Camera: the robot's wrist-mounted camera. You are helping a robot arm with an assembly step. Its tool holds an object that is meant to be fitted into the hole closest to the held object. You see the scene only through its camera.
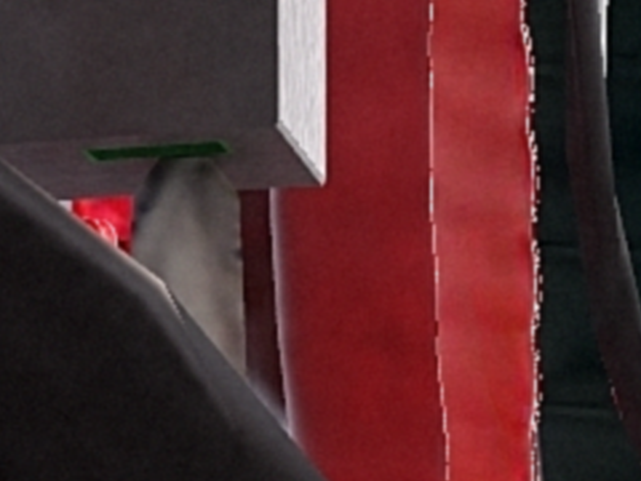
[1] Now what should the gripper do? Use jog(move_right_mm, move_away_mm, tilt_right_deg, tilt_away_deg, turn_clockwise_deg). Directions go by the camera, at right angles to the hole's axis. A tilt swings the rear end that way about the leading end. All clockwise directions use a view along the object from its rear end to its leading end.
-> jog(-2.2, -1.5, 0, -2, -13)
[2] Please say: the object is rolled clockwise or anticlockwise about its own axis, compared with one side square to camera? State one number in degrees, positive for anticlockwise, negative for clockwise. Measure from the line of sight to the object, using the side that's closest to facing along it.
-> -1
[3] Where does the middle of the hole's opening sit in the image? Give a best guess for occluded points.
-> (157, 151)
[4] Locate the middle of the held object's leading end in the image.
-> (185, 159)
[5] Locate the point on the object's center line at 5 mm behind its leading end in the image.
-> (185, 222)
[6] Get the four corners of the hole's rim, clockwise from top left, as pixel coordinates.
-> (86, 150), (218, 141), (227, 152), (97, 160)
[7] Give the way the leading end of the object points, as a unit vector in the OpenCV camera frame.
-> [-0.01, -1.00, 0.02]
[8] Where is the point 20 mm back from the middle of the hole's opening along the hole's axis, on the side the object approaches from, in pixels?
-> (156, 404)
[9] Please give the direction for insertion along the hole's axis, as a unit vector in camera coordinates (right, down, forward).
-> [0.00, -1.00, 0.06]
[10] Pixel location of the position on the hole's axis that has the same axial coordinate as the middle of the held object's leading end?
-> (157, 155)
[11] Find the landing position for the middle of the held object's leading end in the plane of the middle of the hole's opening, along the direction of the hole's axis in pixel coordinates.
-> (185, 155)
